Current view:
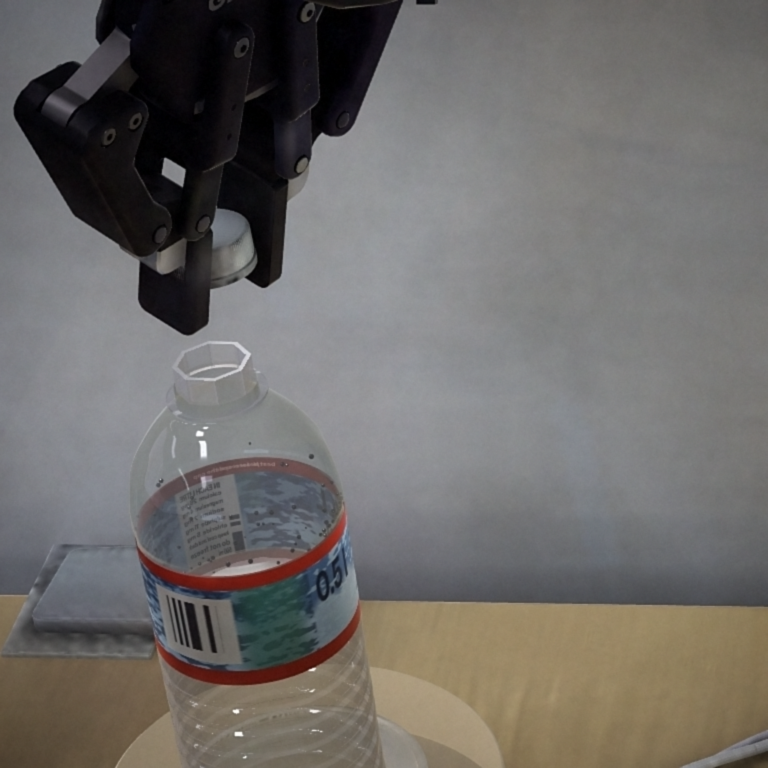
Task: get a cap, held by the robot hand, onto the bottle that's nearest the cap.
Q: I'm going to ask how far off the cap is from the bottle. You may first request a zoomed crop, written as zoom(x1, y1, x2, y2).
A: zoom(120, 190, 340, 410)
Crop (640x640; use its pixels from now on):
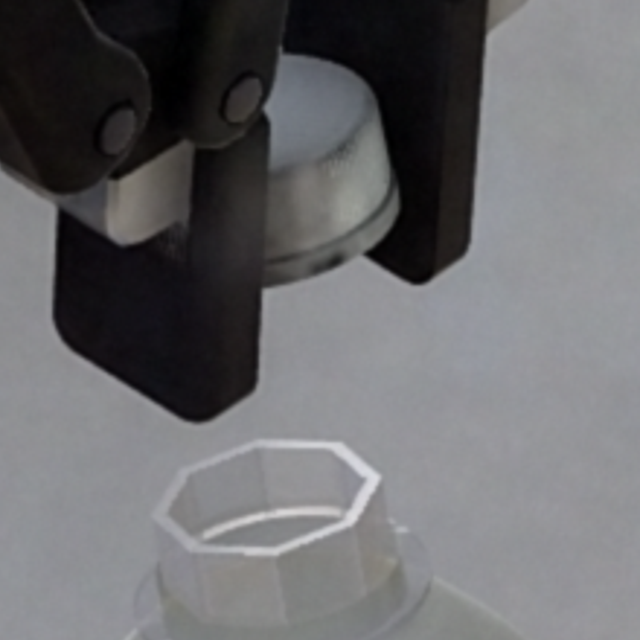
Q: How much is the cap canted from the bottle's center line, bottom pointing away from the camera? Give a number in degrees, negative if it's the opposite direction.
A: -0.6
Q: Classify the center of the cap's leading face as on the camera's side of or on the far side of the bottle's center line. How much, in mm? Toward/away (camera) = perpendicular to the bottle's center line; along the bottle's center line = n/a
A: 5.3 mm to the far side
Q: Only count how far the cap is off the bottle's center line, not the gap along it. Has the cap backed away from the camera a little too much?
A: Yes
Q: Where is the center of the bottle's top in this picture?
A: [266, 496]
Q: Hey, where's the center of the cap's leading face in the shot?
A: [257, 222]
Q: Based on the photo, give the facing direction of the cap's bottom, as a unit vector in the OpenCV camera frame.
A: [0.12, 0.85, 0.51]
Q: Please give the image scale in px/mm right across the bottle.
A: 9.9
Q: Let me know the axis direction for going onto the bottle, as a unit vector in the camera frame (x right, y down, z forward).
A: [0.12, 0.85, 0.52]
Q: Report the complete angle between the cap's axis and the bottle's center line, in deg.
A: 0.6
